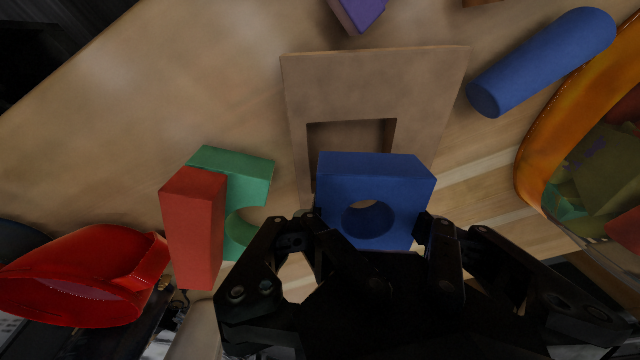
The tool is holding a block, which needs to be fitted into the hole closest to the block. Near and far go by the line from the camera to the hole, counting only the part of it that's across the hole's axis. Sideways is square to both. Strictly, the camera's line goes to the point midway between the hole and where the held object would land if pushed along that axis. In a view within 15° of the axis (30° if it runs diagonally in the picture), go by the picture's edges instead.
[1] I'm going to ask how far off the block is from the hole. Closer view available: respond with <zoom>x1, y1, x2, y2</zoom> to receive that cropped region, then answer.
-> <zoom>210, 90, 400, 280</zoom>
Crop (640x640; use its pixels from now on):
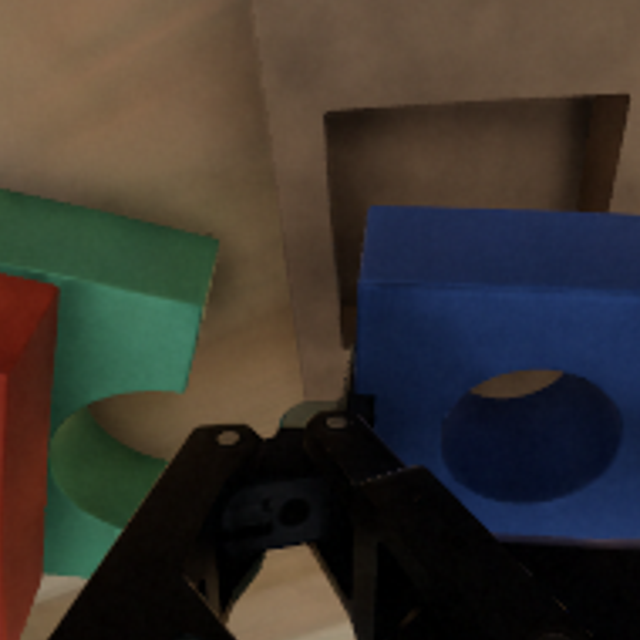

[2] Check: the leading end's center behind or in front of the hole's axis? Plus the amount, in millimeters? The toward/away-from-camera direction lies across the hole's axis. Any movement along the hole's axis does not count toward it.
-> behind, 18.2 mm

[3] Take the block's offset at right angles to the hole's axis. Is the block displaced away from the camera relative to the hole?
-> Yes

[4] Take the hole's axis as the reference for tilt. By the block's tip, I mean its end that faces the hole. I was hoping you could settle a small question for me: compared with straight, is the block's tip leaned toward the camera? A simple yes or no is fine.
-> No

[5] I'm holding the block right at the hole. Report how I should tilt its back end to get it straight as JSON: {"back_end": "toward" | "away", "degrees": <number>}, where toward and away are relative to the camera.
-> {"back_end": "away", "degrees": 6.8}

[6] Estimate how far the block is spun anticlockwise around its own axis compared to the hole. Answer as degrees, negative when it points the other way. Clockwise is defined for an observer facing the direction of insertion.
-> -3.3

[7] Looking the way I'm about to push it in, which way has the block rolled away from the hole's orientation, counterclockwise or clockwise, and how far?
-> Clockwise, 3.3°.

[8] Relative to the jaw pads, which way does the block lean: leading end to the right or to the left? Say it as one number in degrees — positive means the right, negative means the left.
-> 0.2

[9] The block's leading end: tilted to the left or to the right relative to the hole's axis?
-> right

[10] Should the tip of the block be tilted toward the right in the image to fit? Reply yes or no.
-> no

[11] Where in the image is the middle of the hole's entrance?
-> (469, 237)

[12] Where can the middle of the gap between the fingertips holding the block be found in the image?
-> (506, 368)

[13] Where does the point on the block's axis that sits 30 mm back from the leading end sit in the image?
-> (525, 418)

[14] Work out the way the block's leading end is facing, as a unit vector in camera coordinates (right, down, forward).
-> [0.04, -0.52, 0.85]

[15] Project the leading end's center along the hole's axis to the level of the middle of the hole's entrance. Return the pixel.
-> (486, 285)

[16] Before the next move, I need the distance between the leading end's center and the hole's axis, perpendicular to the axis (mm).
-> 18.2 mm
